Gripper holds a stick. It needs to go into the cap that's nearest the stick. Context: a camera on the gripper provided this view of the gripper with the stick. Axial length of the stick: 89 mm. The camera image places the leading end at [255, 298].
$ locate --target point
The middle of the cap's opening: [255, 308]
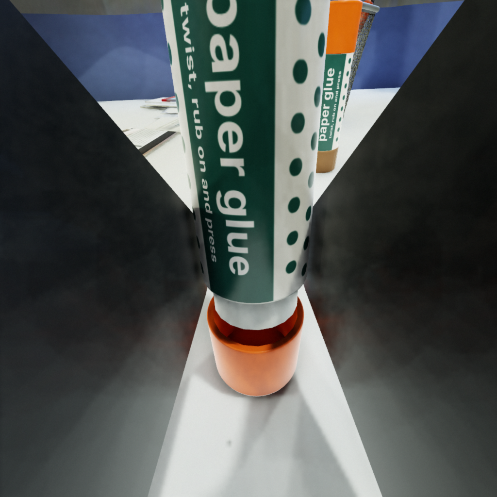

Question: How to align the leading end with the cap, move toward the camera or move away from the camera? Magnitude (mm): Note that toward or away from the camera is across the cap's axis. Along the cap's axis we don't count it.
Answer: 0 mm

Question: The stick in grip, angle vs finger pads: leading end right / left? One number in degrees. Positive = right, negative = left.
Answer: 0

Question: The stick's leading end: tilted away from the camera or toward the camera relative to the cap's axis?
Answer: Toward

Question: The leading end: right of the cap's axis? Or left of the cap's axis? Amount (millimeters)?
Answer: 0 mm

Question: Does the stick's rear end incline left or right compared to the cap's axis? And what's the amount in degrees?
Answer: Left, 1°

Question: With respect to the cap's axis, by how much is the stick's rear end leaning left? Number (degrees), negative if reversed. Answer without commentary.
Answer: +1

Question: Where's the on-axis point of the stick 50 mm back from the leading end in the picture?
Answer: [248, 99]

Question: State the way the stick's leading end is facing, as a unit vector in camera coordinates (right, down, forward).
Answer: [0.04, 0.86, 0.50]

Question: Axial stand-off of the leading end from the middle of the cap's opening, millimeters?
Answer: 5 mm

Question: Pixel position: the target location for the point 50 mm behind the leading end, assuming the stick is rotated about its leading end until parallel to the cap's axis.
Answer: [251, 103]

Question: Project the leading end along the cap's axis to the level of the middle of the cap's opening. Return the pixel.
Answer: [255, 309]

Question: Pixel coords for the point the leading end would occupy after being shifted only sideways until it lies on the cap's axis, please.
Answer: [254, 298]
